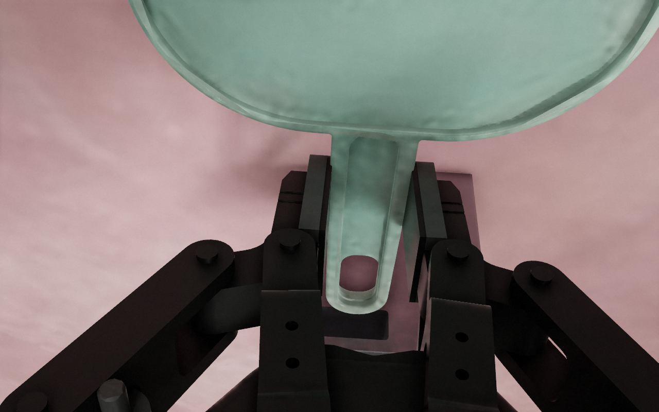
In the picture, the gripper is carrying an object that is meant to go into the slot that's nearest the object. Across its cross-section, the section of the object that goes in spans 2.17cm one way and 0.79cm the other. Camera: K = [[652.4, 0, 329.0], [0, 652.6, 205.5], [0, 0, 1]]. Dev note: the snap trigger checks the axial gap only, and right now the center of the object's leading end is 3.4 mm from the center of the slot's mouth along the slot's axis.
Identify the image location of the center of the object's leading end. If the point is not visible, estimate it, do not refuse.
(354, 306)
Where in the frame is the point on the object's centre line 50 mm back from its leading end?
(366, 205)
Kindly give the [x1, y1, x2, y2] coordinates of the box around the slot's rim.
[315, 306, 388, 340]
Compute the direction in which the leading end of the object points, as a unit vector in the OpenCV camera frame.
[-0.04, 0.72, 0.70]
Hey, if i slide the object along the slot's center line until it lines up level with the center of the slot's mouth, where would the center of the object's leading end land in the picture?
(354, 311)
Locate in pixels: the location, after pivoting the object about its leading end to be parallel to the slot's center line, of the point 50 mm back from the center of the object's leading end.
(365, 220)
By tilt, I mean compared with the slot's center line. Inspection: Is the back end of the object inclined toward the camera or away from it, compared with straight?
The back end is inclined 7° away from the camera.
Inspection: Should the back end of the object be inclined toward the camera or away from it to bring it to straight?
The back end should be inclined 7° toward the camera.
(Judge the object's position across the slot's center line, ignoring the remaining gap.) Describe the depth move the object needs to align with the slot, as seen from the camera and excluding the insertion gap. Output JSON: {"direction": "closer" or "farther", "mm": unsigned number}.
{"direction": "closer", "mm": 4.7}
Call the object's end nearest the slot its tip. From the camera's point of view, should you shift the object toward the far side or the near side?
The near side
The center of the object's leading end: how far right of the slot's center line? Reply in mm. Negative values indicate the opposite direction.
0.1
